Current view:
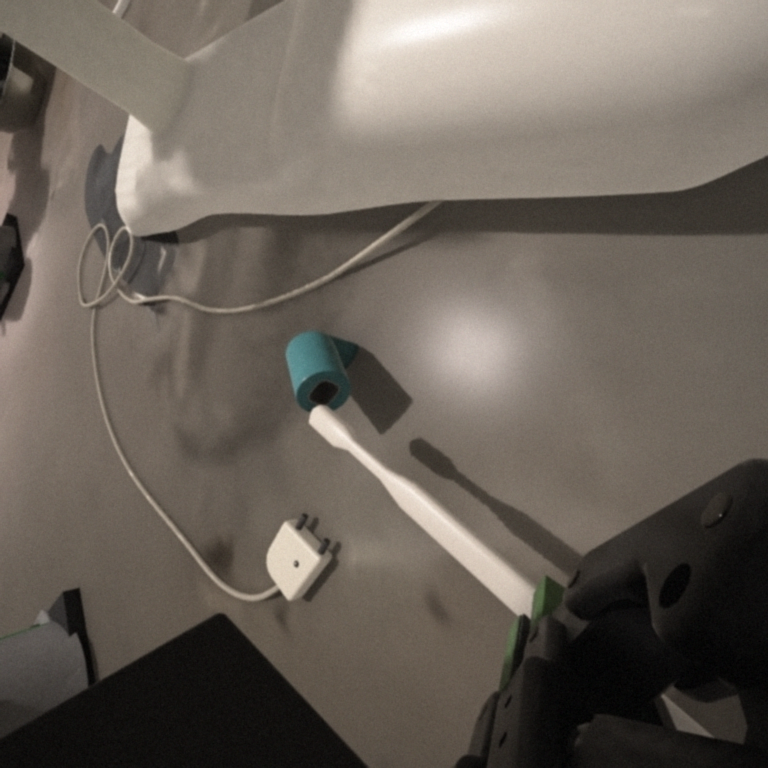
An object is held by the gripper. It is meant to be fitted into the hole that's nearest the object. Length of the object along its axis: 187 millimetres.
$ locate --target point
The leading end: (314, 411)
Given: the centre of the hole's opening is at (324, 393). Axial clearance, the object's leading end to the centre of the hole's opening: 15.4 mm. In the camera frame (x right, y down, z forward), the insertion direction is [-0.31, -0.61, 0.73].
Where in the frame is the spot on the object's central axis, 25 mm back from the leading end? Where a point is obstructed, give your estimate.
(343, 437)
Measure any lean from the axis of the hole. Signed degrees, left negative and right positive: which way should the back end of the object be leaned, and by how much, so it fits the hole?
-23.8°
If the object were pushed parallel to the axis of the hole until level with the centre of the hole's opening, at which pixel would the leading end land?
(309, 392)
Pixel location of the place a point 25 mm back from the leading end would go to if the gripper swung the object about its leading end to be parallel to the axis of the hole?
(324, 446)
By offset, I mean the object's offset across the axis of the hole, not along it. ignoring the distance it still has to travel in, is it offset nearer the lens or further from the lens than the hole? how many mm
nearer the lens, 3.2 mm
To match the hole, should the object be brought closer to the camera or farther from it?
Farther
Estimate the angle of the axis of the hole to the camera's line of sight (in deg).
41.1
